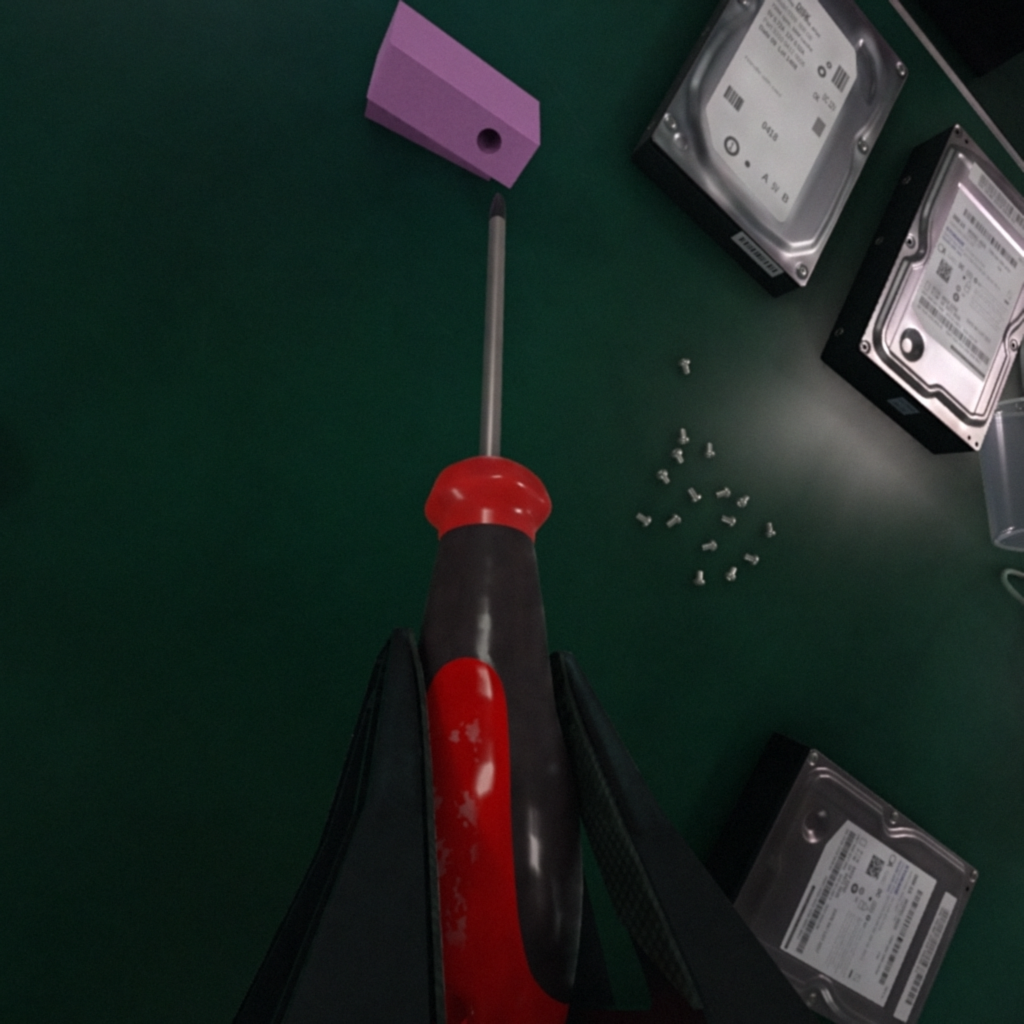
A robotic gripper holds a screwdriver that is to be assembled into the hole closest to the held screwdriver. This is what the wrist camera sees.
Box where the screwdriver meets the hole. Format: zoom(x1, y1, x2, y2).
zoom(380, 100, 550, 270)
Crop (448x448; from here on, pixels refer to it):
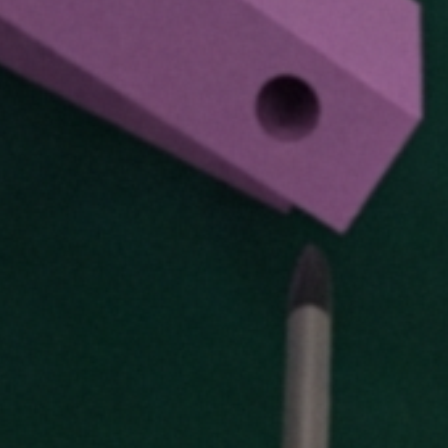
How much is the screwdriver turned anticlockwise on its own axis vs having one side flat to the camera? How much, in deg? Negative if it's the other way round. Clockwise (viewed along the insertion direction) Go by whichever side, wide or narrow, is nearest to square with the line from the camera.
-30
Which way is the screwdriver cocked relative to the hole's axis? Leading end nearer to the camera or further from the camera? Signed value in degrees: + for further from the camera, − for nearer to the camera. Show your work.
Leading end at [311, 248]
20 mm back along its center line: [306, 359]
If it were straight, that would be at [307, 357]
The difference has a component of 2.1 px further from the camera
At about 8.1 px/mm, that's 2.1 / 8.1 = 0.3 mm
Its tail end leans asin(0.3 / 20) = 1° that way, so its leading end points nearer to the camera
Answer: -1
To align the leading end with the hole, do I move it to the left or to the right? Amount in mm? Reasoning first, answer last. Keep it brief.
Leading end at [311, 248], hole at [287, 108]
Gap along the axis ≈ 28.6 mm
Pushed straight in, it lands at [317, 112]
Its miss has a component of 30.0 px to the right
Scale that way ≈ 7.98 px/mm
Offset = 30.0 / 7.98 = 3.8 mm
Answer: Left, 3.8 mm
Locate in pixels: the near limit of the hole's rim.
[289, 74]
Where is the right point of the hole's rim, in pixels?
[320, 111]
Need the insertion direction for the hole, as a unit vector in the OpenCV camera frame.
[0.01, -0.86, 0.51]
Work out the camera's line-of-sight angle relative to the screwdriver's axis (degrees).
33°
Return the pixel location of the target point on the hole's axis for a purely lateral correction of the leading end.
[279, 244]
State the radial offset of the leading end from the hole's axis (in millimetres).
3.8 mm
